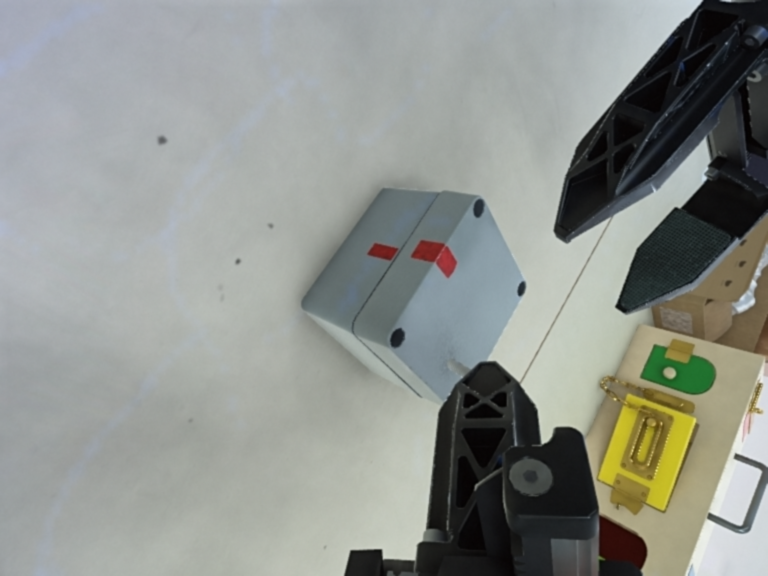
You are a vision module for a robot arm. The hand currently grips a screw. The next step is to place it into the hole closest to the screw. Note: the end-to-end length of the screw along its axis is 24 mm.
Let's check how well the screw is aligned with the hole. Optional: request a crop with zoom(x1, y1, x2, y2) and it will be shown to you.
zoom(360, 290, 480, 410)
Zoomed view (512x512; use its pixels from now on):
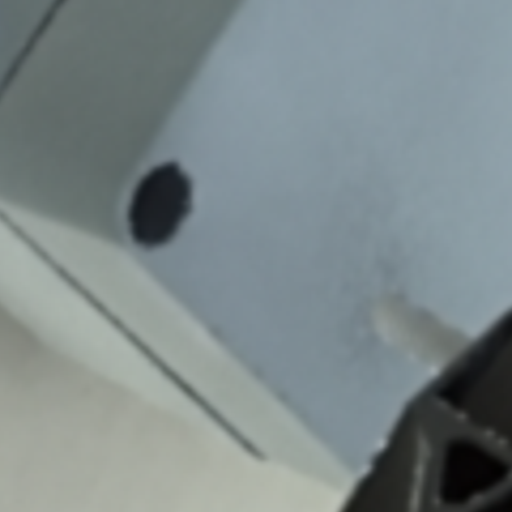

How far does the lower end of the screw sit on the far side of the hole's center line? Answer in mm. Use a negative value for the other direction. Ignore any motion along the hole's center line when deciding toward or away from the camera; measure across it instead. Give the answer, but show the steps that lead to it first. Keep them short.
Leading end at (386, 311), hole at (161, 206)
Gap along the axis ≈ 20.5 mm
Pushed straight in, it lands at (216, 240)
Its miss has a component of 63.9 px farther from the camera
Scale that way ≈ 6.66 px/mm
Offset = 63.9 / 6.66 = 9.6 mm
=> 9.6

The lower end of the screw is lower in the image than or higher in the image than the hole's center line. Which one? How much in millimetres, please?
1.0 mm lower

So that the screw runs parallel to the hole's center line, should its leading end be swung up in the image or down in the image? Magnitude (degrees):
8 degrees down
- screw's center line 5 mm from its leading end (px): (423, 336)
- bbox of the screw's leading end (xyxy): [367, 289, 404, 333]
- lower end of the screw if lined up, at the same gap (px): (333, 277)
